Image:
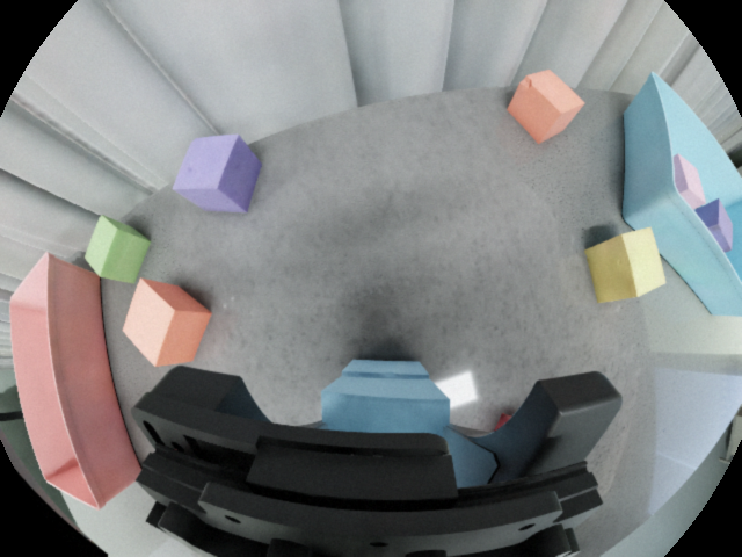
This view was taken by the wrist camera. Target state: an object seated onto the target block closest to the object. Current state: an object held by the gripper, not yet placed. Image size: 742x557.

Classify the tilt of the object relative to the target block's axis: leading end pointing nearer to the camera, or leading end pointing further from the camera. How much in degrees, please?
4.3 degrees further

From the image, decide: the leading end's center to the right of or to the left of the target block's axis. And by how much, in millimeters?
0.1 mm right

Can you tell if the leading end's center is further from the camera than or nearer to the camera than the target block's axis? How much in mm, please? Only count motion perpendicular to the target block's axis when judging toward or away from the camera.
0.9 mm further
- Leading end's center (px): [384, 419]
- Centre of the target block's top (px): [384, 417]
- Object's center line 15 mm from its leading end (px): [383, 426]
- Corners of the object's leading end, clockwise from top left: [340, 376], [430, 378], [426, 458], [339, 455]
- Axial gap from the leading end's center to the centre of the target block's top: 2.9 mm
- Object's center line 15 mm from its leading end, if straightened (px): [383, 427]
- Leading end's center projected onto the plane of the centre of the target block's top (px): [384, 418]
